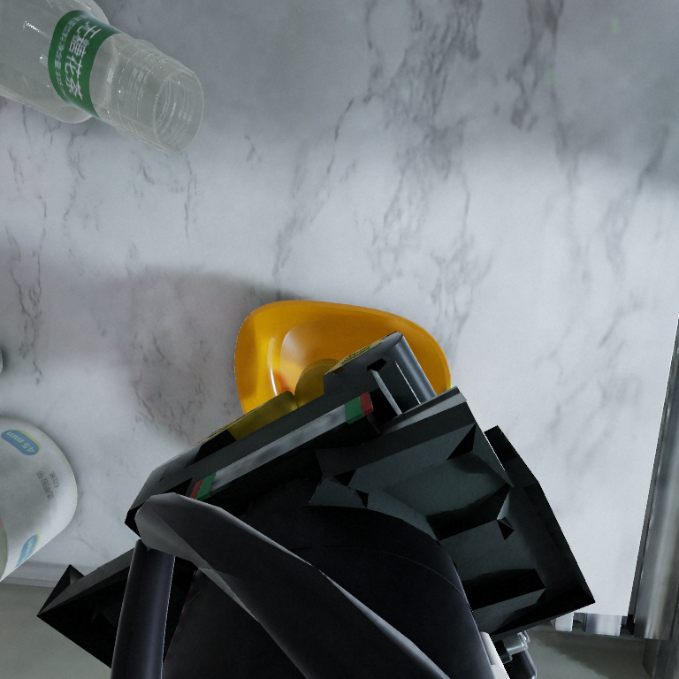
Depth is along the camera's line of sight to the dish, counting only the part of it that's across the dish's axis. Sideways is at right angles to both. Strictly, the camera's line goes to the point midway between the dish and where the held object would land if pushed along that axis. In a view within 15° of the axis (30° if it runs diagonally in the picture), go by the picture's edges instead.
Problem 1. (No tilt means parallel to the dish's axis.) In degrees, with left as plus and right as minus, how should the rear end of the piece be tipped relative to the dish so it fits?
+5°
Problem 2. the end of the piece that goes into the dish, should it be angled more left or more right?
right
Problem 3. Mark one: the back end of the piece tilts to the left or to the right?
right
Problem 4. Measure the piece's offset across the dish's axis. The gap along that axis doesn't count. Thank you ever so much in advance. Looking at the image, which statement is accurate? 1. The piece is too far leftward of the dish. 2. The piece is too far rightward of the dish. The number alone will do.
1
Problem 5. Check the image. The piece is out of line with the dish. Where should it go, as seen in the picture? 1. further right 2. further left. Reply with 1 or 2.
1
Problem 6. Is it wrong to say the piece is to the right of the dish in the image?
Yes
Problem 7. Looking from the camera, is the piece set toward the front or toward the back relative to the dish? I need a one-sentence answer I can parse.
It is set toward the front.
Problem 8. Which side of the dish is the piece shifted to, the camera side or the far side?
The camera side, 6 mm.
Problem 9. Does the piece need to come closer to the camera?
No.
